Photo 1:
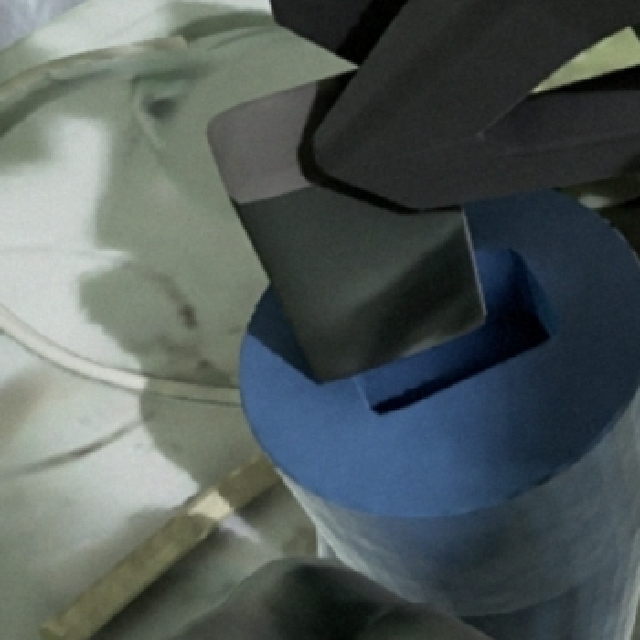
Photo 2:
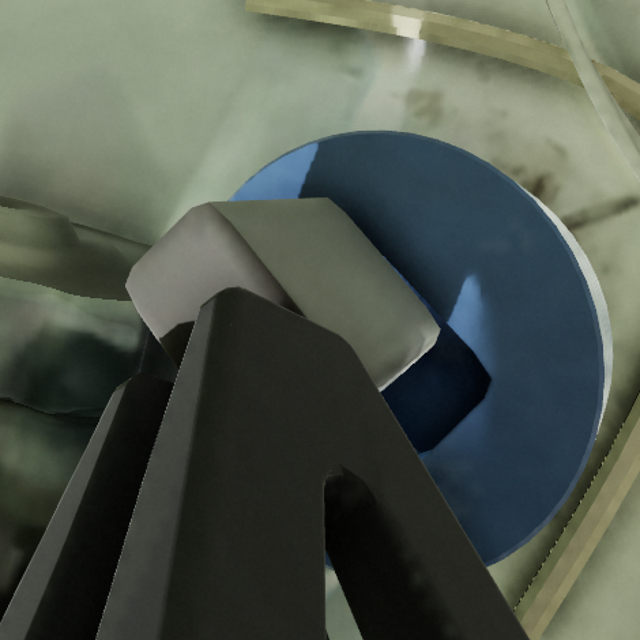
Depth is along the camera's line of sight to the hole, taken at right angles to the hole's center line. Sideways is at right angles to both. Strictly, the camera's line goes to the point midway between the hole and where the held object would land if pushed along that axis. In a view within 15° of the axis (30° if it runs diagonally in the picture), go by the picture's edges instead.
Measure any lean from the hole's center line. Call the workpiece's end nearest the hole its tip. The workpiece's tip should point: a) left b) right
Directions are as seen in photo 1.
b
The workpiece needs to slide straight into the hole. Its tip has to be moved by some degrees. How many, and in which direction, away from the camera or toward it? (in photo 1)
4 degrees, toward the camera.
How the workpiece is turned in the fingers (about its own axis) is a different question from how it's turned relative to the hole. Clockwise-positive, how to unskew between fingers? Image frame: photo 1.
+10°
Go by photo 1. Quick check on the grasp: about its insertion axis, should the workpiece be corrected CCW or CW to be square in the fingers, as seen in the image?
CW
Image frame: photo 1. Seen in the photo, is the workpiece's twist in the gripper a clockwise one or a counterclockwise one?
It's a counterclockwise twist.
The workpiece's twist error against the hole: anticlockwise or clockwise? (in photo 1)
The twist error is clockwise.
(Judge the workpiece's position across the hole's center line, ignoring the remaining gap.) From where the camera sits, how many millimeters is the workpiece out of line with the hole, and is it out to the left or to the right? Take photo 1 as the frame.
6.0 mm, to the left
